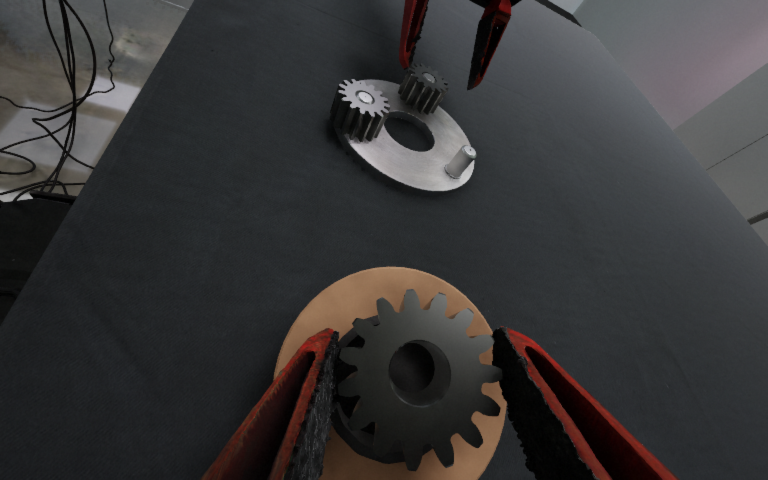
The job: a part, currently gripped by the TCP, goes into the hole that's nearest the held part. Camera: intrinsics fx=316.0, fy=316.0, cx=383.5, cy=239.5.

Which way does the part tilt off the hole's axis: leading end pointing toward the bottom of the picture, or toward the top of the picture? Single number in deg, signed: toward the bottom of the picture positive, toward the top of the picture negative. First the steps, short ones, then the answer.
Leading end at (411, 366)
20 mm back along its center line: (417, 371)
If it were straight, that would be at (426, 376)
The difference has a component of 5.2 px toward the top of the picture
At about 4.04 px/mm, that's 5.2 / 4.04 = 1.3 mm
Its back end leans asin(1.3 / 20) = 4° that way, so its leading end points toward the bottom of the picture
Answer: 4
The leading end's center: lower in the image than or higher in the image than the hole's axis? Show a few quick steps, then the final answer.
Leading end at (411, 366), hole at (394, 383)
Gap along the axis ≈ 11.8 mm
Pushed straight in, it lands at (404, 362)
Its miss has a component of 20.4 px toward the top of the picture
Scale that way ≈ 3.0 px/mm
Offset = 20.4 / 3.0 = 6.8 mm
Answer: higher
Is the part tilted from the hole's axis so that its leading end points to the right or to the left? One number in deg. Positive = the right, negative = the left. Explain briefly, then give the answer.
Leading end at (411, 366)
20 mm back along its center line: (417, 371)
If it were straight, that would be at (426, 376)
The difference has a component of 8.6 px to the left
At about 3.67 px/mm, that's 8.6 / 3.67 = 2.3 mm
Its back end leans asin(2.3 / 20) = 7° that way, so its leading end points to the right
Answer: 7
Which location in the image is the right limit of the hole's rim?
(453, 382)
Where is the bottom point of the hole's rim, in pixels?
(395, 452)
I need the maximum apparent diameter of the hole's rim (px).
131 px
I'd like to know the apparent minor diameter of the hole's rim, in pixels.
118 px
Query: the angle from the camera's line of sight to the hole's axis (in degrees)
13 degrees
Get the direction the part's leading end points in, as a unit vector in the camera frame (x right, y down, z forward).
[0.00, 0.32, 0.95]
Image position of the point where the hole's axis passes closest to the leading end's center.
(400, 389)
